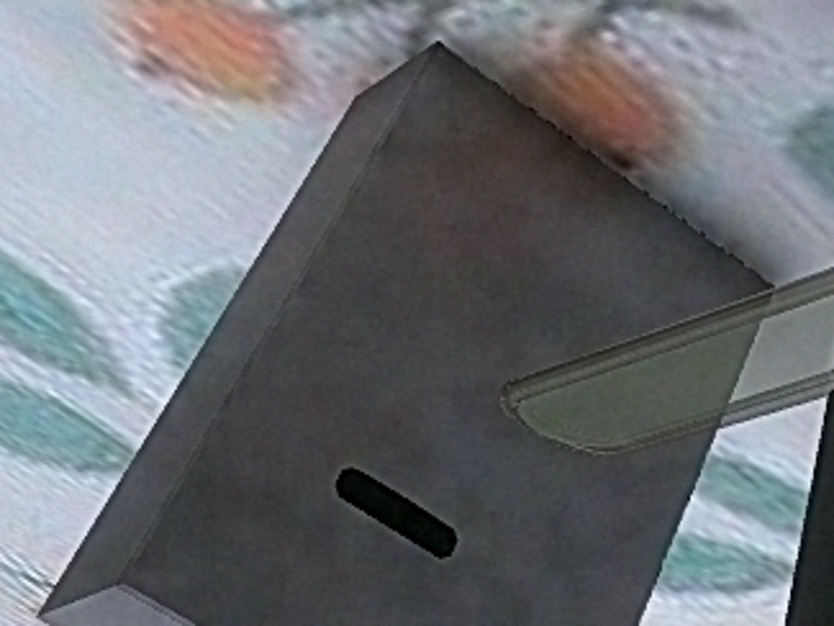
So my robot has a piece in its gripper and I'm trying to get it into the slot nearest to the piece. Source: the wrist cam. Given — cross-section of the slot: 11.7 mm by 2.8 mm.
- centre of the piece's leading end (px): (538,429)
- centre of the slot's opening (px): (397,512)
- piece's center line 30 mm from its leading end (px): (780,342)
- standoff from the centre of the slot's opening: 26.4 mm
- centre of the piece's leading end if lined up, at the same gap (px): (564,451)
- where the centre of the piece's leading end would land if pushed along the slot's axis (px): (373,493)
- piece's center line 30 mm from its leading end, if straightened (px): (779,335)
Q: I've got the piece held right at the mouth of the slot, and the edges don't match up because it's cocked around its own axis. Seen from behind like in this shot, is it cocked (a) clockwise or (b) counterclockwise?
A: b
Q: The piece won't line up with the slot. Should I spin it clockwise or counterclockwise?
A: Spin it 6° clockwise.
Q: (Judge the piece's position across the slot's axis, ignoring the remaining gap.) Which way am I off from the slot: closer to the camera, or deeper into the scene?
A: Closer to the camera.
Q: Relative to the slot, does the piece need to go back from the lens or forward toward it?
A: Back from the lens, 1.5 mm.
